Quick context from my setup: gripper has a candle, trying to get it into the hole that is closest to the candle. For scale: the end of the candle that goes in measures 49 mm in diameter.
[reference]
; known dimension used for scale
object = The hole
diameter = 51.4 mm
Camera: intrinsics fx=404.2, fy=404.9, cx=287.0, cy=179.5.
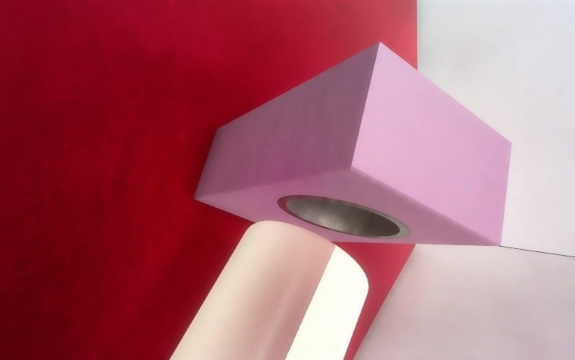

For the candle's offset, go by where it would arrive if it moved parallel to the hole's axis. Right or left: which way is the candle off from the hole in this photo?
It's off to the left.

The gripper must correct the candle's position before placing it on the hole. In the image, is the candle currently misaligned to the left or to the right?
To the left

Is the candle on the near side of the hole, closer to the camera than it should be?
Yes

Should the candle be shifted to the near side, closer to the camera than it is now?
No

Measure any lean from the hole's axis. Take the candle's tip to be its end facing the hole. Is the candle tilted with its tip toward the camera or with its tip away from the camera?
It's tilted 16° with its tip away from the camera.

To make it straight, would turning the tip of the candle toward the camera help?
Yes

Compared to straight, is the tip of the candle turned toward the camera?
No

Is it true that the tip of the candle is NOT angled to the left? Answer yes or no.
yes
